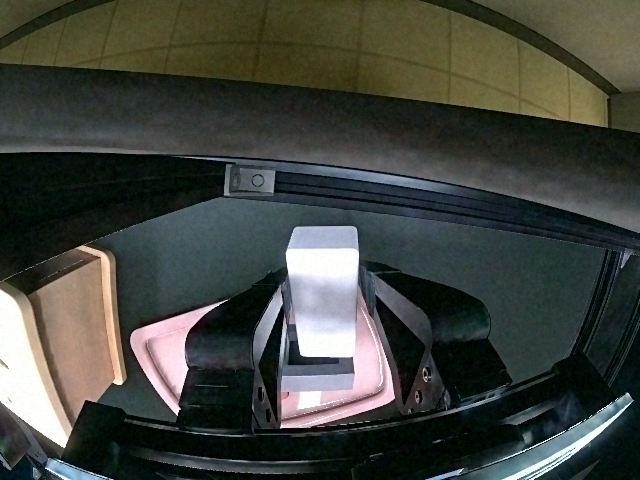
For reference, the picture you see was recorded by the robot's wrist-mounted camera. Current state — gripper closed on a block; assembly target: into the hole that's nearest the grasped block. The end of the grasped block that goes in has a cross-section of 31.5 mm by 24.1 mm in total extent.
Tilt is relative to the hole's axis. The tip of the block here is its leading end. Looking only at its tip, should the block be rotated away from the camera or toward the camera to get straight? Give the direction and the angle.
Away from the camera, 7°
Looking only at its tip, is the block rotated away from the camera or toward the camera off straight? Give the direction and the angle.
Toward the camera, 7°
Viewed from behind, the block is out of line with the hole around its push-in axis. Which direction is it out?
Clockwise
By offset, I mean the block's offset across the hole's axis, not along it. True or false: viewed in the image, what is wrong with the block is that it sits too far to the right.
True
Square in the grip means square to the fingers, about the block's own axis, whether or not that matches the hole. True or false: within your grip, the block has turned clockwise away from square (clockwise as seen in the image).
True
